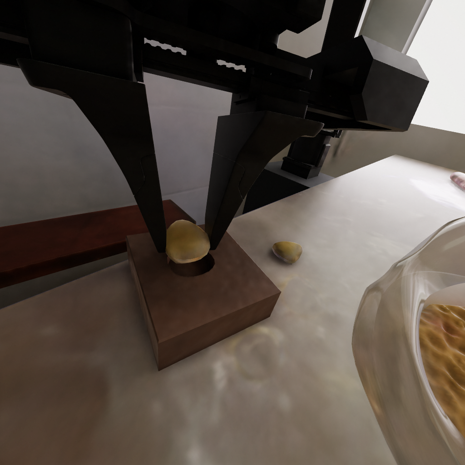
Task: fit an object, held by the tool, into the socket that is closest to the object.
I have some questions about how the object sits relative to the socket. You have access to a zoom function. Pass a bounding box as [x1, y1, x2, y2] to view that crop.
[120, 190, 230, 300]
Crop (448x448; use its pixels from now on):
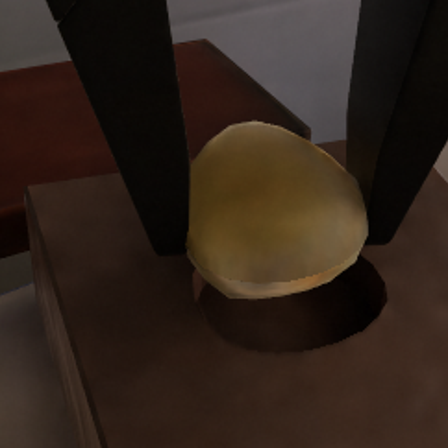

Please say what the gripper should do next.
Tilt the object's upper end 7° further from the camera, pivoting on its leading end. Shift the object 3.5 mm to the right and 1.5 mm nearer to the camera. Then guide it straight in.
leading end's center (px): [262, 232]
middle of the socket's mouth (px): [284, 276]
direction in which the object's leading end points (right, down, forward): [-0.22, 0.74, 0.63]
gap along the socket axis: 6.6 mm
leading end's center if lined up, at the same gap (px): [287, 240]
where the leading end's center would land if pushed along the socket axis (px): [260, 268]
